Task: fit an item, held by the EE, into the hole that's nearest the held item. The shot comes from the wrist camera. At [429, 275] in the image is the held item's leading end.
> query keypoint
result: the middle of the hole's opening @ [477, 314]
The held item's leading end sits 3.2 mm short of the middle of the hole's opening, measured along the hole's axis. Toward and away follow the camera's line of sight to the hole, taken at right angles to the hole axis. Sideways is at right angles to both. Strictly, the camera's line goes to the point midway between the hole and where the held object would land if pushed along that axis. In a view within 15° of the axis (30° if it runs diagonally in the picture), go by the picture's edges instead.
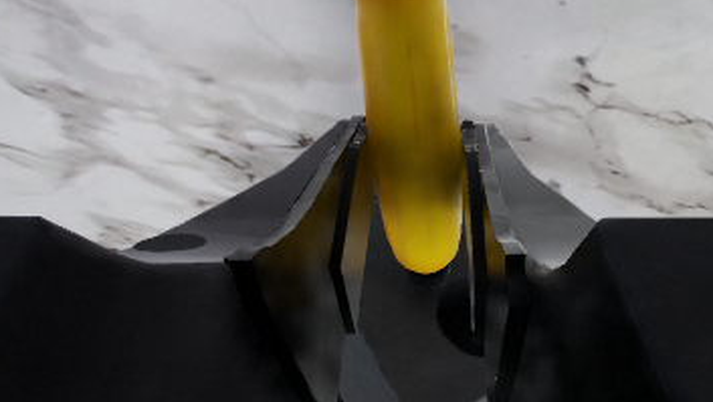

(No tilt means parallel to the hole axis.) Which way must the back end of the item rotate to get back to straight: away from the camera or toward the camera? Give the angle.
Away from the camera, 9.1°

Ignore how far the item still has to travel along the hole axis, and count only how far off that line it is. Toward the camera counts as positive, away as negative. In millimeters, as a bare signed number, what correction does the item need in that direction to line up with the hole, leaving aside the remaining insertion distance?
2

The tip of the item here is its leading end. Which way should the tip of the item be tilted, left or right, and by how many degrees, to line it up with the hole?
Left, 13.9 degrees

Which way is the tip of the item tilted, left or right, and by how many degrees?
Right, 13.9 degrees

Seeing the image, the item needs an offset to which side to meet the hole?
The right

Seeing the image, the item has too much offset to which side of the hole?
The left

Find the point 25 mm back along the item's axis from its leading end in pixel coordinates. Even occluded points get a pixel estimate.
[423, 224]

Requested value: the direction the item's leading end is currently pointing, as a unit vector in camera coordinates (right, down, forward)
[0.02, 0.71, 0.70]

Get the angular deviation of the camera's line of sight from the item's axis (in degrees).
29.5

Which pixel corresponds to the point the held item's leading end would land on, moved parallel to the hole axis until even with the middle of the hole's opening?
[426, 281]

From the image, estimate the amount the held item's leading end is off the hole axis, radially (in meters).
0.017
